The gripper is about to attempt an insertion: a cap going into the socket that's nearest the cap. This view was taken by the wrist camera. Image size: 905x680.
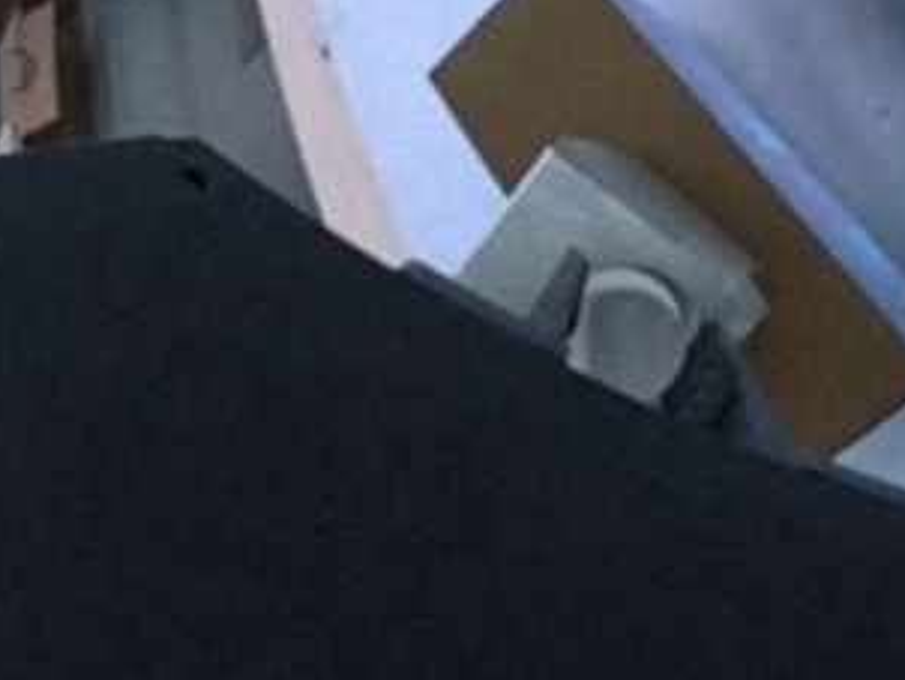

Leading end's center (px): (620, 325)
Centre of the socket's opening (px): (635, 326)
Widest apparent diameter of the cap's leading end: 118 px
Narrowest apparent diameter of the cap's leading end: 107 px
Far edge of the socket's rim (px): (636, 382)
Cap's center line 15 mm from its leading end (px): (620, 346)
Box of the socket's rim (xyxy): [573, 267, 697, 381]
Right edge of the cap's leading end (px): (679, 323)
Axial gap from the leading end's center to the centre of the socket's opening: 7.6 mm
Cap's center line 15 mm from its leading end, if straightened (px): (620, 346)
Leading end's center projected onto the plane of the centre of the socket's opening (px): (620, 315)

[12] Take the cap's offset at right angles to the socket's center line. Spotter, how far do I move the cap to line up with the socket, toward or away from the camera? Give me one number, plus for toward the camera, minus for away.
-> -3.4 mm

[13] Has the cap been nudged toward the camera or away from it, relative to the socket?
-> Toward it
